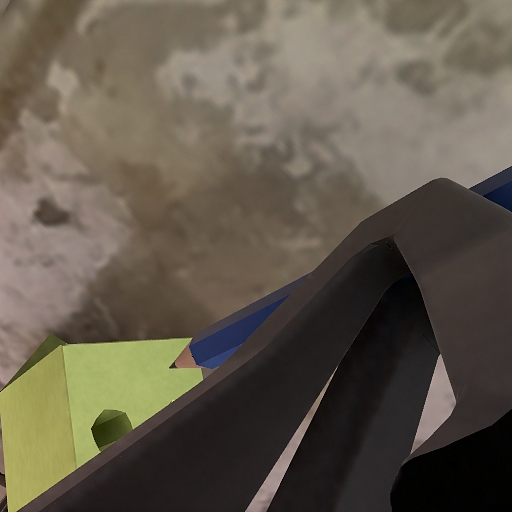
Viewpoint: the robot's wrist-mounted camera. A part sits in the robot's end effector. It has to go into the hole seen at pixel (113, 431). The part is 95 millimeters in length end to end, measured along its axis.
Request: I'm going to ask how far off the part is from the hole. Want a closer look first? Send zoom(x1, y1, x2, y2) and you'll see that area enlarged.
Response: zoom(0, 232, 280, 512)
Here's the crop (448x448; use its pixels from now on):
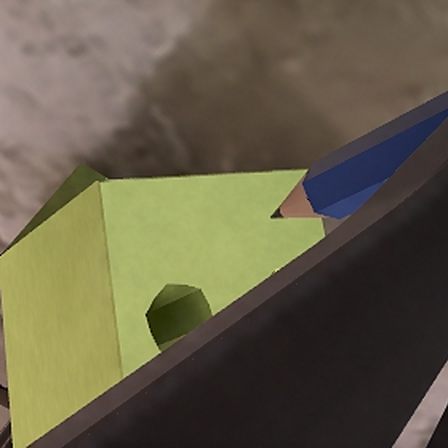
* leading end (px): (271, 217)
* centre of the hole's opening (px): (180, 318)
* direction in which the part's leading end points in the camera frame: [-0.68, 0.41, 0.60]
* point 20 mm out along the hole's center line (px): (247, 290)
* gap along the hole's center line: 32.6 mm
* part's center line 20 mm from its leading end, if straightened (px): (365, 168)
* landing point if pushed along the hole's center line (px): (160, 275)
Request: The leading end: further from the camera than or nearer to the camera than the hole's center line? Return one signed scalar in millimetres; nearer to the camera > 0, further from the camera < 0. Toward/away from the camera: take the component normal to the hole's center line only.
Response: 0.4
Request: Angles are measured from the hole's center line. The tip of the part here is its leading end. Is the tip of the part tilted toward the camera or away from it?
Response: toward
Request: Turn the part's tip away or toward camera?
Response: away
